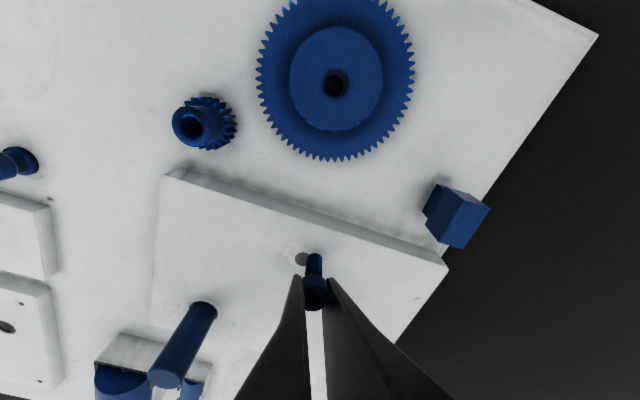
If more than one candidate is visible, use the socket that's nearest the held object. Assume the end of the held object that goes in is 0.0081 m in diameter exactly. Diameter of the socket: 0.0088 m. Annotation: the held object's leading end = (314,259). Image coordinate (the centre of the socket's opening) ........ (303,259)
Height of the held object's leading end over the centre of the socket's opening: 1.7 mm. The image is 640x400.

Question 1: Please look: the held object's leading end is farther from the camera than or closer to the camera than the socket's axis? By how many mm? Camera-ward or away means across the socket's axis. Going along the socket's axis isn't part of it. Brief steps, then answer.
Leading end at (314,259), socket at (303,259)
Gap along the axis ≈ 1.7 mm
Pushed straight in, it lands at (314,257)
Its miss has a component of 3.6 px closer to the camera
Scale that way ≈ 1.55 px/mm
Offset = 3.6 / 1.55 = 2.3 mm
So: closer, 2.3 mm

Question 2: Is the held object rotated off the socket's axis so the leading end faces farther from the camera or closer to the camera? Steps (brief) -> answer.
If it were straight, the held object would be seen about 38° from end-on
It's seen about 34° from end-on
Its back end leans 38 - 34 = 4° closer to the camera, so its leading end points farther from the camera
So: farther

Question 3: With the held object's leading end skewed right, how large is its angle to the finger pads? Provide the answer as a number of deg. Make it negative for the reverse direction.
+6

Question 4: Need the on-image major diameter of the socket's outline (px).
17 px

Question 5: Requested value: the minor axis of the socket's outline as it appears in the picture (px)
14 px

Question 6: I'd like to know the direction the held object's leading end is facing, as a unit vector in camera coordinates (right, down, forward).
[0.01, -0.33, 0.94]
